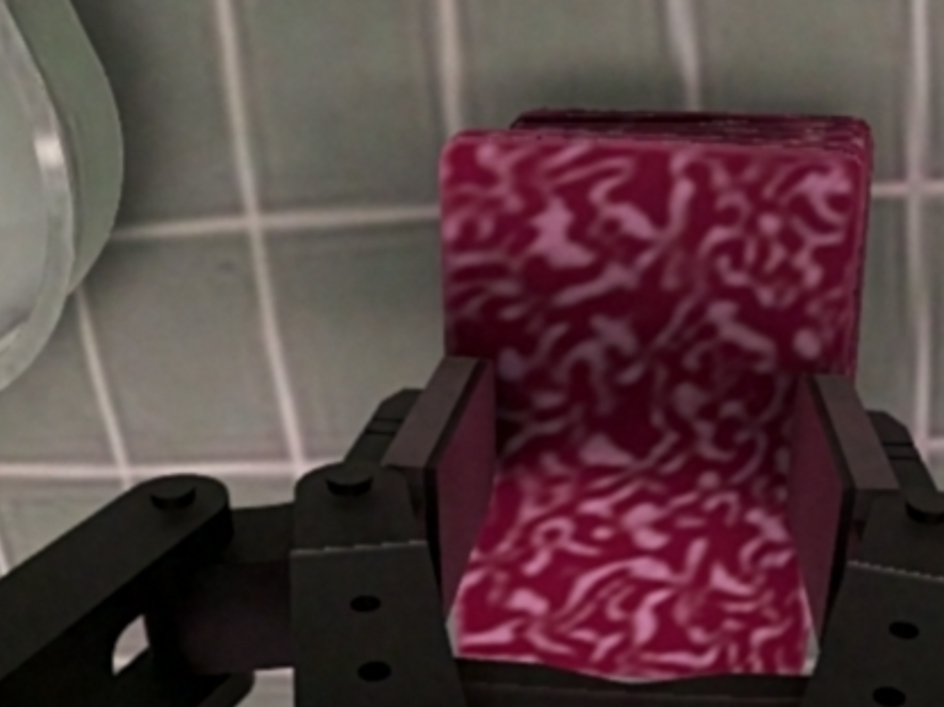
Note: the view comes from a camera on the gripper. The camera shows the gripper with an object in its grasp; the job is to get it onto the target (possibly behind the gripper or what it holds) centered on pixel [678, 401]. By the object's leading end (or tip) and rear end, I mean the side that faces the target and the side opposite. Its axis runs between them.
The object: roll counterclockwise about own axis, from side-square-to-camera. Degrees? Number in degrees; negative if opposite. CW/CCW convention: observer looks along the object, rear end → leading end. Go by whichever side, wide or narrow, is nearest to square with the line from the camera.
-1

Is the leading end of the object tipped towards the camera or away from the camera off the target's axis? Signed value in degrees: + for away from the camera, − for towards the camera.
-1

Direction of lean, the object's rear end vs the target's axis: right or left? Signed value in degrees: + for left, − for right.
1

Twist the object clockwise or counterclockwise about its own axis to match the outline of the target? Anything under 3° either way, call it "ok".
ok

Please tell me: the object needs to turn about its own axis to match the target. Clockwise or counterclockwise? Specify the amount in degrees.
Counterclockwise, 1°

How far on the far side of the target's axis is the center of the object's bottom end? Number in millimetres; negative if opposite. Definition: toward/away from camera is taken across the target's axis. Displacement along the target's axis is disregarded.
-3.4

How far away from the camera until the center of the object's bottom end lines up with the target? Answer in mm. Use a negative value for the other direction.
3.4

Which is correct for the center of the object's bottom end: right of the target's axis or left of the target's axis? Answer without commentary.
Left

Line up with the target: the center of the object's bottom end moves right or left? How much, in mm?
Right, 5.5 mm
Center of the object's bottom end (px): (644,434)
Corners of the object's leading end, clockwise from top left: (445,127), (869,146), (801,677), (461,660)
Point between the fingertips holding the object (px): (642,442)
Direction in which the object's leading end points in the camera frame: [0.06, -0.39, 0.92]
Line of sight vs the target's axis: 24°
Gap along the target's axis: 19.1 mm
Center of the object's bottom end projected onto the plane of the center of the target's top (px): (644,383)
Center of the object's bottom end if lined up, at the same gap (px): (681,453)
